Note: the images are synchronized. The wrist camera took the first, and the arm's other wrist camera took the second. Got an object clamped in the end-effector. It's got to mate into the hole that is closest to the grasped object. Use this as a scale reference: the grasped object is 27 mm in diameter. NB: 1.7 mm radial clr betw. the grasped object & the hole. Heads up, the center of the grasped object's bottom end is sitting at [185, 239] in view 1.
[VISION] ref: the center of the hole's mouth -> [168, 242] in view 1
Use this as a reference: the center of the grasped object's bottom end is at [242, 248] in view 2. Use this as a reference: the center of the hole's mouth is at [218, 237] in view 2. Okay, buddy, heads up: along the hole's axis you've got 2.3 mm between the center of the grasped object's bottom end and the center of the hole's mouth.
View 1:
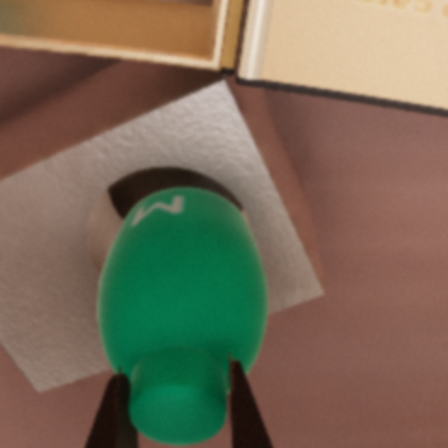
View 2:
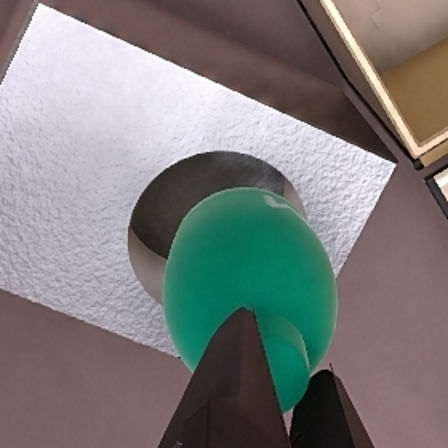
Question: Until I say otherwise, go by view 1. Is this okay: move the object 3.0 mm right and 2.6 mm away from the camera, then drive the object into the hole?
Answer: No. That move goes the wrong way. Swing the object's tail end 5° towards the camera, pivoting on its leading end. Shift the object 3.0 mm left and 2.6 mm away from the camera. Then guide it straight in.
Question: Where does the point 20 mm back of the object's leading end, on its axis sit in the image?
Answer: [182, 314]
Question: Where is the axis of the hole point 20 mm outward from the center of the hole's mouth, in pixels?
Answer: [159, 307]
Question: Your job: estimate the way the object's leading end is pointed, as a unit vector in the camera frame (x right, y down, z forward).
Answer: [-0.01, -0.53, 0.85]
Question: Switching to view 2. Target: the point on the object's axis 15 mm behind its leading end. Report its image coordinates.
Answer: [249, 290]
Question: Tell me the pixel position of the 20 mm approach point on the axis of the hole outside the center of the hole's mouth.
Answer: [233, 284]
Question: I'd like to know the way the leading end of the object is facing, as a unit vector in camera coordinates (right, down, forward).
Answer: [-0.09, -0.32, 0.94]
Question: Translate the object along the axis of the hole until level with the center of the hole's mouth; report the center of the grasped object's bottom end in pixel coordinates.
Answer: [240, 243]
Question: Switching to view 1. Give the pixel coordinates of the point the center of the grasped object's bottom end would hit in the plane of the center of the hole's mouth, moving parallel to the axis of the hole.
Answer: [186, 232]
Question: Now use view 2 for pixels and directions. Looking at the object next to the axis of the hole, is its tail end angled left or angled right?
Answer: left
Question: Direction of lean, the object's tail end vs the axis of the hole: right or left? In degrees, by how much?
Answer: 5° left
